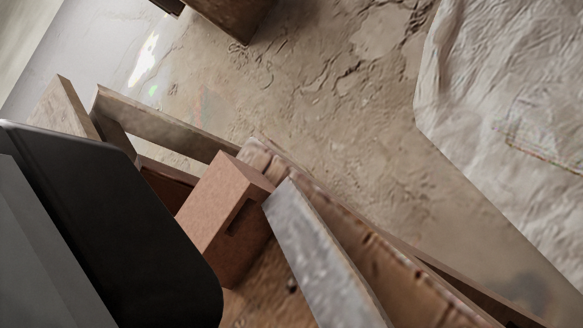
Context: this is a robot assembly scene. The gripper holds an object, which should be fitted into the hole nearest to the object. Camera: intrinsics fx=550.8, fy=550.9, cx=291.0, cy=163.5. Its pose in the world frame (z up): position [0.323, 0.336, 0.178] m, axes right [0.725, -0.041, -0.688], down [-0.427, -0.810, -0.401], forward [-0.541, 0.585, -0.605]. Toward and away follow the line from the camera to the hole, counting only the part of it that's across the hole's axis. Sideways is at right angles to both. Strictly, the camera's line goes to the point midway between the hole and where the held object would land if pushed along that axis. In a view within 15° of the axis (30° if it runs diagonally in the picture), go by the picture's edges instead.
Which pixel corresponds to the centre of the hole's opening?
(240, 217)

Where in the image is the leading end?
(277, 191)

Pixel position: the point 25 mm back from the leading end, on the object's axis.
(292, 218)

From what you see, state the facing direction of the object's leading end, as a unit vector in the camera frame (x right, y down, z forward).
[-0.29, -0.43, 0.85]

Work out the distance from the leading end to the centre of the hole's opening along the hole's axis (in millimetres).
3

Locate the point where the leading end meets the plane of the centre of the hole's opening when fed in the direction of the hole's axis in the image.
(275, 189)

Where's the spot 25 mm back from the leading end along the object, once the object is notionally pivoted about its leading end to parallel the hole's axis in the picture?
(301, 216)

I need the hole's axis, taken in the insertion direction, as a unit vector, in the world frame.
[-0.58, 0.81, 0.00]

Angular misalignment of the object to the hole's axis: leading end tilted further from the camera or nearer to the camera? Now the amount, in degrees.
6 deg further

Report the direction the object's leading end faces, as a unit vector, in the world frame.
[-0.49, 0.86, -0.14]

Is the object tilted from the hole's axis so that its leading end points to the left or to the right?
right

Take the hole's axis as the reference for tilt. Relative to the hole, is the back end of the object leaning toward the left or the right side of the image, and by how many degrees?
Toward the left side, 8 degrees

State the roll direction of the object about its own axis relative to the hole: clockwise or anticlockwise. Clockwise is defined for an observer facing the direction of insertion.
clockwise

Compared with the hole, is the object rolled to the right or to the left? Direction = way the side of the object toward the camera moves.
right
